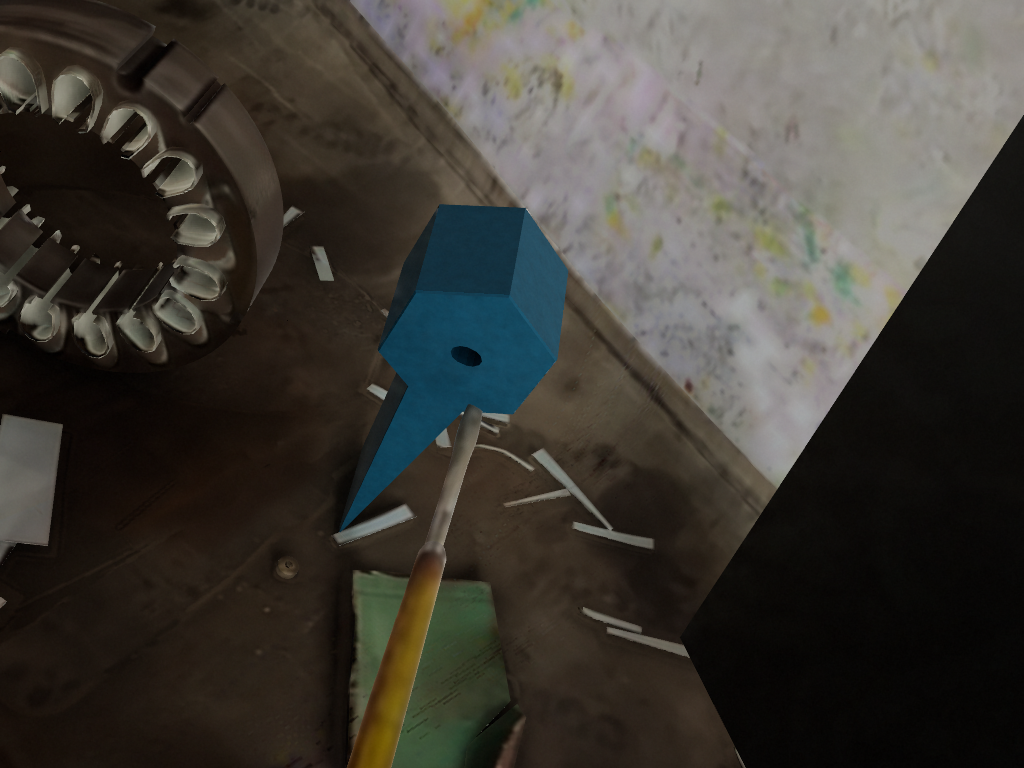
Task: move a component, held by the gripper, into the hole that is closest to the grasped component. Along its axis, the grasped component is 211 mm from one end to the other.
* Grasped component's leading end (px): (475, 407)
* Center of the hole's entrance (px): (466, 356)
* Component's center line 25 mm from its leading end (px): (454, 476)

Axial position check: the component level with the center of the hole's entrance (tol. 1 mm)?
No
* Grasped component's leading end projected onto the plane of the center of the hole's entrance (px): (483, 365)
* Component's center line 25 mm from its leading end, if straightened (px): (459, 490)

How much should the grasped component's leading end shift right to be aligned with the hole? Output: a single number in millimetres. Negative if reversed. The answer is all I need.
-4.3

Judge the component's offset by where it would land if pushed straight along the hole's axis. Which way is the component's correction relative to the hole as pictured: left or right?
Left

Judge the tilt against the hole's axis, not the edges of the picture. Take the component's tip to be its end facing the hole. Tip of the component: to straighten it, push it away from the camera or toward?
Toward

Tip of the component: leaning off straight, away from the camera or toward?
Away

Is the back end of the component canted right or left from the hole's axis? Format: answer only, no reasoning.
Left

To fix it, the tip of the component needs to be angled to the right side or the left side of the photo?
It needs to be angled to the left side.

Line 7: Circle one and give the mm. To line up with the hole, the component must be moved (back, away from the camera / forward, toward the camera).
Forward, toward the camera, 1.8 mm

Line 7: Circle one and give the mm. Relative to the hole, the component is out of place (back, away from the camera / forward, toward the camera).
Back, away from the camera, 1.8 mm
